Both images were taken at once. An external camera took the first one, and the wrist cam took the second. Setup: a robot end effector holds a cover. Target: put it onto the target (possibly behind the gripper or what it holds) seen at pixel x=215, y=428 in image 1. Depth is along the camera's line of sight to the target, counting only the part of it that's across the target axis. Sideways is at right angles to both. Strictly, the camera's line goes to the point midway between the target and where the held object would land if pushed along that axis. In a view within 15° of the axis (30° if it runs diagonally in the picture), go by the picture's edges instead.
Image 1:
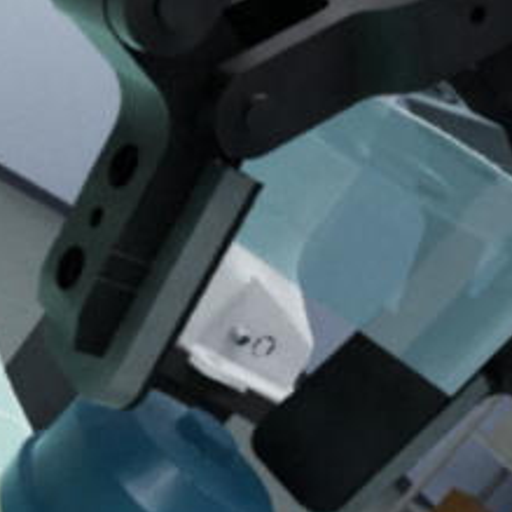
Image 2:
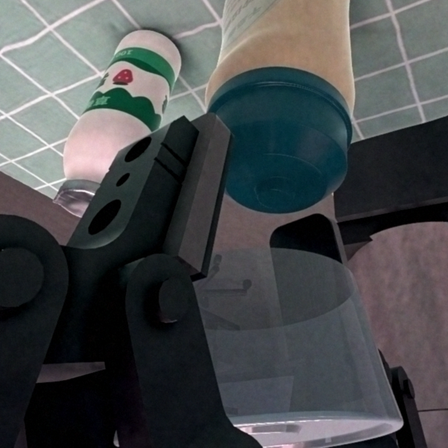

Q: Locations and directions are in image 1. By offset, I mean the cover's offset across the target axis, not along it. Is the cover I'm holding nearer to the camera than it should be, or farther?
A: It's nearer than it should be.

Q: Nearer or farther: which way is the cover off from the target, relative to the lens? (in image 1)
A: Nearer

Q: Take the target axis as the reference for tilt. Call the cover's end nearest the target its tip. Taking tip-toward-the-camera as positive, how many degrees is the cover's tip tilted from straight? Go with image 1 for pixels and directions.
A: 5 degrees

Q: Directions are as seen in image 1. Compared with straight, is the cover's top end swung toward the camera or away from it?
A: The top end is swung away from the camera.

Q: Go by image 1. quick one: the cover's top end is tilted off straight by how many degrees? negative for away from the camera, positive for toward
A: -5°

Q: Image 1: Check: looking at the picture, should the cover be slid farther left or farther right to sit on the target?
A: Farther right

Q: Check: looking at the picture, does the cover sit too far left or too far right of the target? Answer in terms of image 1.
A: Too far left

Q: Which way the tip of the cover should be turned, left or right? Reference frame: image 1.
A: It should be turned to the left.
